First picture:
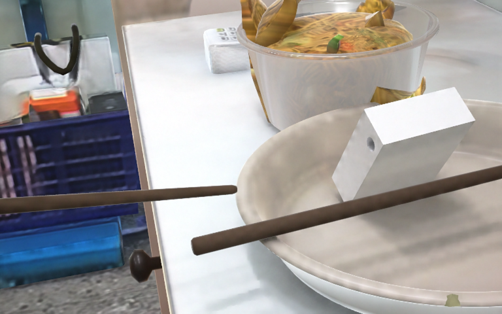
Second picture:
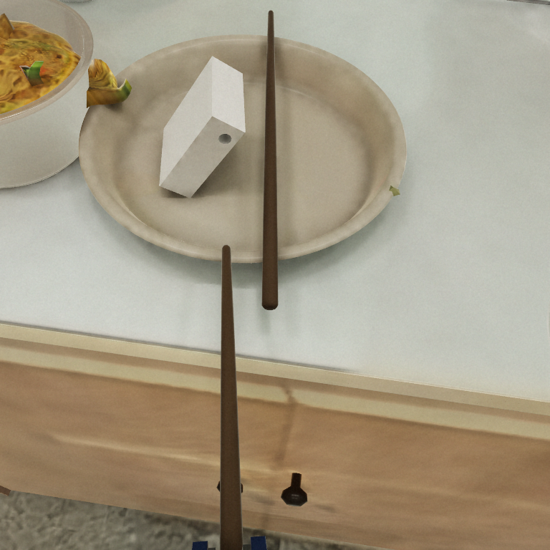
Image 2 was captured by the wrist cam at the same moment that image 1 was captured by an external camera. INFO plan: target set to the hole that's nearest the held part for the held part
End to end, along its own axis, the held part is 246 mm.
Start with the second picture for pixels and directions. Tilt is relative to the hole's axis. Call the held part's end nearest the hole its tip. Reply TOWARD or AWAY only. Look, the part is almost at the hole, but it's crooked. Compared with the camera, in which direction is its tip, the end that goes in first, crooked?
AWAY

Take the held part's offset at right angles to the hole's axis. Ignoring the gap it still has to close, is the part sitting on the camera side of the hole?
No
